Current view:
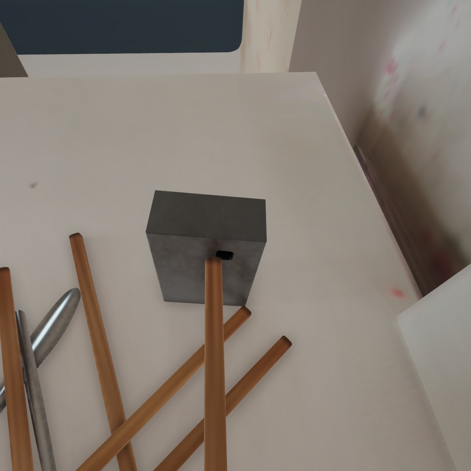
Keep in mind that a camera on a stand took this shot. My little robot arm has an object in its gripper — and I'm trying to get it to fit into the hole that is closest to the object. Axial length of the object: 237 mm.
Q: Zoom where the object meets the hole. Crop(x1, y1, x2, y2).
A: crop(170, 210, 270, 310)
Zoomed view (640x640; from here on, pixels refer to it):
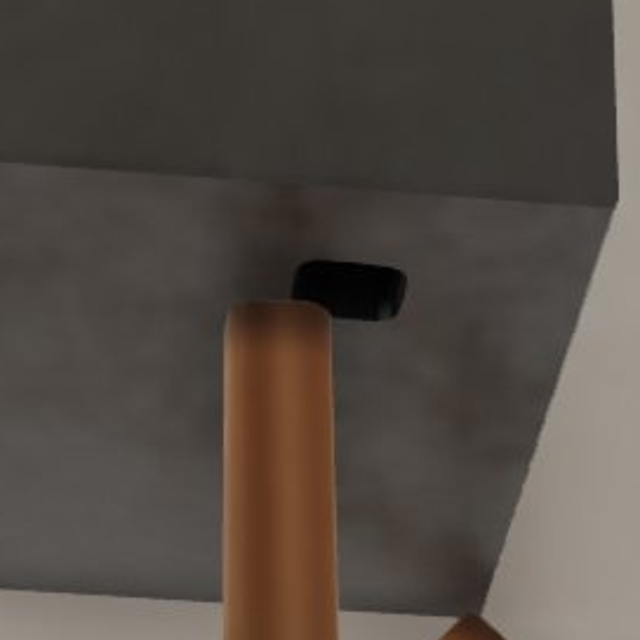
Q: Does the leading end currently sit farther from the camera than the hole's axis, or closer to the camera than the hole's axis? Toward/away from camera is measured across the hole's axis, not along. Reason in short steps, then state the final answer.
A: Leading end at (276, 319), hole at (348, 291)
Gap along the axis ≈ 2.2 mm
Pushed straight in, it lands at (278, 293)
Its miss has a component of 6.3 px farther from the camera
Scale that way ≈ 6.79 px/mm
Offset = 6.3 / 6.79 = 0.9 mm
So: farther
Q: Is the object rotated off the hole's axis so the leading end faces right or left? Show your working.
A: Leading end at (276, 319)
10 mm back along its center line: (277, 446)
If it were straight, that would be at (266, 444)
The difference has a component of 11.1 px right
At about 14.2 px/mm, that's 11.1 / 14.2 = 0.8 mm
Its rear end leans asin(0.8 / 10) = 5° that way, so its leading end points left
So: left
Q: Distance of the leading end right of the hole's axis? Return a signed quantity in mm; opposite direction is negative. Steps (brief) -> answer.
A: Leading end at (276, 319), hole at (348, 291)
Gap along the axis ≈ 2.2 mm
Pushed straight in, it lands at (278, 293)
Its miss has a component of 69.5 px left
Scale that way ≈ 13.58 px/mm
Offset = 69.5 / 13.58 = 5.1 mm
So: -5.1
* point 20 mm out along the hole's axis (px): (334, 547)
